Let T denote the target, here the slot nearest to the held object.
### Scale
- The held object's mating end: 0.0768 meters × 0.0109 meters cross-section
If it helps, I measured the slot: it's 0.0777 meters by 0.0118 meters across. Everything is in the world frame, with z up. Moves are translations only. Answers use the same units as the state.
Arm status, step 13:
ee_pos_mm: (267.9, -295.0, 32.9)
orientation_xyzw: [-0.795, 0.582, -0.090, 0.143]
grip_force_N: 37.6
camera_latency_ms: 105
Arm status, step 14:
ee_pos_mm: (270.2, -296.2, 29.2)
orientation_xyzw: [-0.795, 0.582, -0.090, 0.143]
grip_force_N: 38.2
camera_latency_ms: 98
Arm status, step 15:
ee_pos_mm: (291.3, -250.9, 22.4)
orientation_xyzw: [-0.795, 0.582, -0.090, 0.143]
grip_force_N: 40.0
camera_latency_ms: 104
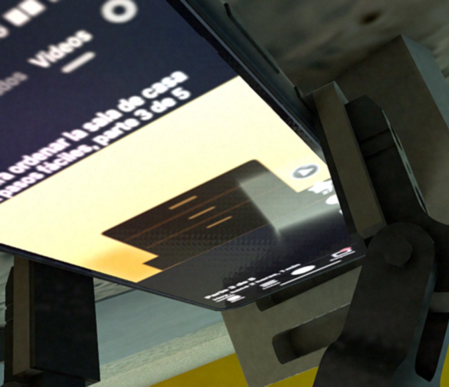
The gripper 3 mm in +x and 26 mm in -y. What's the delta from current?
(3.0, -26.0, 0.0)
